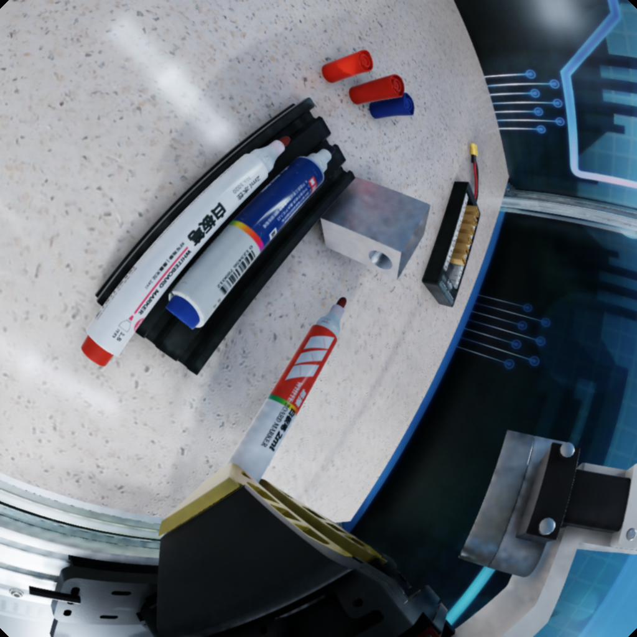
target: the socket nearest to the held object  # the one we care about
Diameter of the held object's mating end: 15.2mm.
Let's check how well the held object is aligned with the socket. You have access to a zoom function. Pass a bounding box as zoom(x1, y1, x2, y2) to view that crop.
zoom(220, 200, 450, 430)
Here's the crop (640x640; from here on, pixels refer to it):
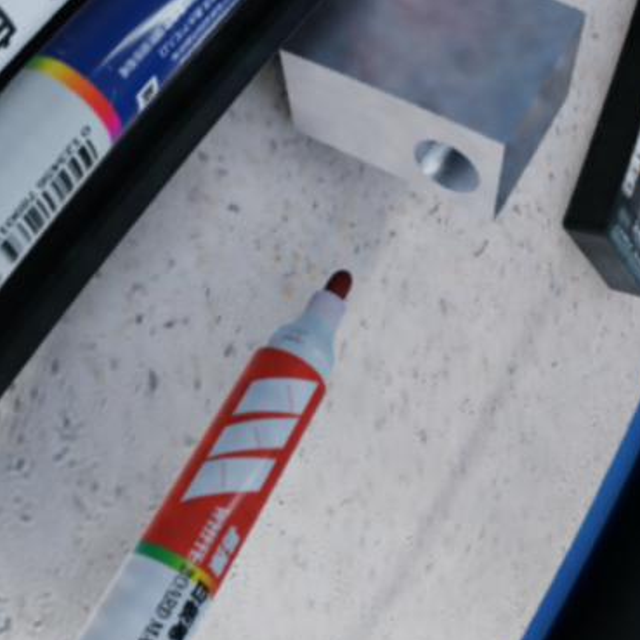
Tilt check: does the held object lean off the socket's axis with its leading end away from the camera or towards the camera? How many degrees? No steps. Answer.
Away, 14 degrees
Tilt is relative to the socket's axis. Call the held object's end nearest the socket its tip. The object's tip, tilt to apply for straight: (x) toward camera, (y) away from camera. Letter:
x
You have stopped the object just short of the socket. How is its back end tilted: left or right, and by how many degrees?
Right, 4°
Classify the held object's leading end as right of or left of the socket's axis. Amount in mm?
Left, 5 mm
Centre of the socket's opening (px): (446, 167)
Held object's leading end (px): (346, 272)
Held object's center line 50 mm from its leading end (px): (226, 480)
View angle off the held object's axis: 54 degrees
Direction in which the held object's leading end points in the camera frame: [0.45, -0.74, 0.50]
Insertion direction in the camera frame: [0.55, -0.79, 0.27]
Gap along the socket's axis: 34 mm
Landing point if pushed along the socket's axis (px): (428, 151)
